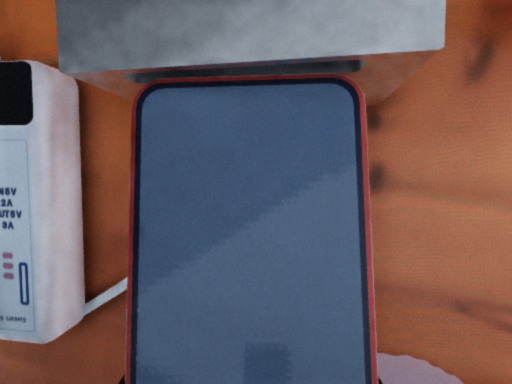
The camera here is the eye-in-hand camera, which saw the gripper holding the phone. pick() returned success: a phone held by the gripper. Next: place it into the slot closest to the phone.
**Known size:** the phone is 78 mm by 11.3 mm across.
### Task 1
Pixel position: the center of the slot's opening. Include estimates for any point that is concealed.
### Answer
(238, 73)

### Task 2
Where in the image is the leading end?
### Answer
(247, 80)

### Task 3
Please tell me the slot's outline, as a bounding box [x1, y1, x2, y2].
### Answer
[118, 59, 367, 84]

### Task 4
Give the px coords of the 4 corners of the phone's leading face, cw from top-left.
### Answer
(146, 76), (348, 69), (340, 83), (157, 89)

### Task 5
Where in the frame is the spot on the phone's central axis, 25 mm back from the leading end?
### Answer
(247, 151)

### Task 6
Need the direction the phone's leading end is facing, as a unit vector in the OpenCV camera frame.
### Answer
[-0.01, -1.00, 0.09]

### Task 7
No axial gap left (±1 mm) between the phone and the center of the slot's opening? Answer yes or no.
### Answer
yes

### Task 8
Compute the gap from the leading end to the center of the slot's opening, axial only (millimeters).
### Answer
0.9 mm

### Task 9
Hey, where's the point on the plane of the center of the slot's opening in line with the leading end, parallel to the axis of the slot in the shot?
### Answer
(247, 77)

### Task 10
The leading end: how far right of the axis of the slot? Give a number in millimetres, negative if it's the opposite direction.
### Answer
+2.8

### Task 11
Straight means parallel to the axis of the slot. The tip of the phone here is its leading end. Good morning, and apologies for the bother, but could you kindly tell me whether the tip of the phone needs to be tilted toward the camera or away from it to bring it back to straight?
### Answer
Toward

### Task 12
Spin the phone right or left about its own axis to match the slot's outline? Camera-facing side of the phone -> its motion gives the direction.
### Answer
left

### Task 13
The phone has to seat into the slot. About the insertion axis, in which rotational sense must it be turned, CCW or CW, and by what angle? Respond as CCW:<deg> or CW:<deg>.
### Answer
CCW:7

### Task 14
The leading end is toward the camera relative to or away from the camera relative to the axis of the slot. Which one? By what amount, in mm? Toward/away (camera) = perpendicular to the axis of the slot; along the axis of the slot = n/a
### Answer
away, 4.6 mm

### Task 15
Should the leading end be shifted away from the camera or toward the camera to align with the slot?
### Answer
toward

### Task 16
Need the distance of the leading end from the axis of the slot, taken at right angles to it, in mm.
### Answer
5.3 mm
